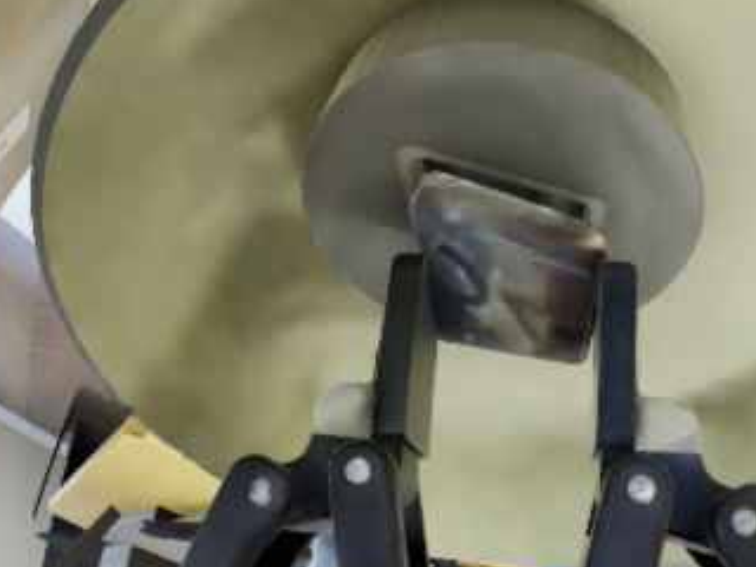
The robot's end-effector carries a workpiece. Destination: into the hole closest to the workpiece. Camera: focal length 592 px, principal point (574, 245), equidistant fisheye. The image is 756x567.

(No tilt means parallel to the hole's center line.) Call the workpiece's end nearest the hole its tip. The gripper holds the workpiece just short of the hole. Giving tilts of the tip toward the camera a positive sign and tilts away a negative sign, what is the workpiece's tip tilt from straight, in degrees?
-18°
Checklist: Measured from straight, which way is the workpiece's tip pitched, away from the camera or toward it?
The tip is pitched 18° away from the camera.
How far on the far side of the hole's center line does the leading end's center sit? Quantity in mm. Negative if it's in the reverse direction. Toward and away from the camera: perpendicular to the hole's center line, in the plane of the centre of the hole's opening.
0
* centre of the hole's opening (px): (498, 228)
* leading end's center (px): (508, 253)
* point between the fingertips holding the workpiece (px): (513, 272)
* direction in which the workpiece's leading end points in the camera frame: [-0.04, -0.49, 0.87]
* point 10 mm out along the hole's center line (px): (494, 260)
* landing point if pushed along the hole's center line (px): (510, 228)
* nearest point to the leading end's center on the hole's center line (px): (495, 253)
